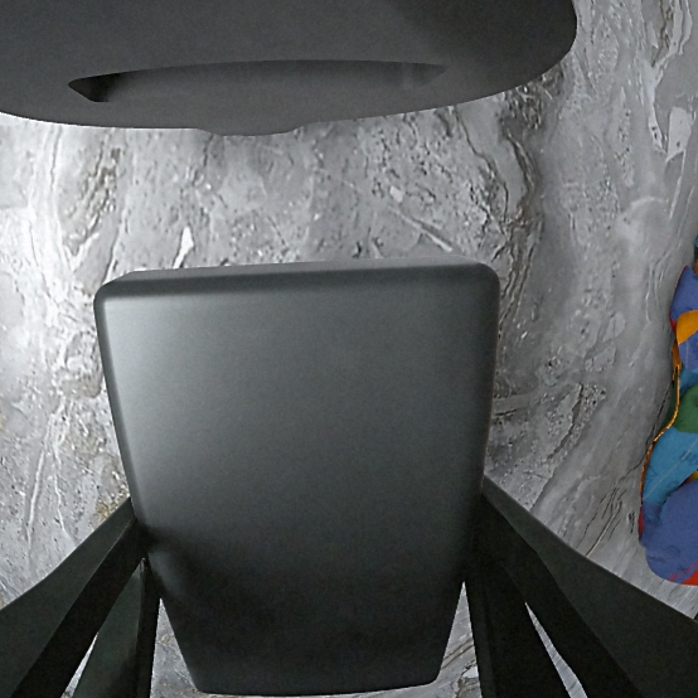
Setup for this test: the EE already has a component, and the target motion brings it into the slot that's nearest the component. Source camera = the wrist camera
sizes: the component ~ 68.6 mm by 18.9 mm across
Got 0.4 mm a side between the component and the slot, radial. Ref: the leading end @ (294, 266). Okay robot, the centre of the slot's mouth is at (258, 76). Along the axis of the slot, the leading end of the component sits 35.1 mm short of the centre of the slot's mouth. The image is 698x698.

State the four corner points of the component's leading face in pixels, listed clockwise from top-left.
(89, 285), (125, 269), (465, 252), (502, 264)

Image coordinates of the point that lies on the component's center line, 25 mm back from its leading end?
(301, 402)

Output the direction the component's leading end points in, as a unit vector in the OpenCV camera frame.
[-0.05, -0.98, -0.17]

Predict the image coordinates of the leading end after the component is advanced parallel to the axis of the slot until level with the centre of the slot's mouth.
(284, 62)

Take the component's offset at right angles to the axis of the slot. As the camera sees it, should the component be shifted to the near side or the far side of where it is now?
the far side

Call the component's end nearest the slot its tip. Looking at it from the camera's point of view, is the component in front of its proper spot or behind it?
front

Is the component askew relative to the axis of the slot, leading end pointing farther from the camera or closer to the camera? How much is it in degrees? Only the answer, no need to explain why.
1° closer

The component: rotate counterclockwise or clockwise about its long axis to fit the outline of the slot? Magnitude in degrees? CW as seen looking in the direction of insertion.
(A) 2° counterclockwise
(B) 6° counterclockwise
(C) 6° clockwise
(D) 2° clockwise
C

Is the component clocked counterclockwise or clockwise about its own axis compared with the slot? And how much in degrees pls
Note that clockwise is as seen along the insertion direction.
6° counterclockwise
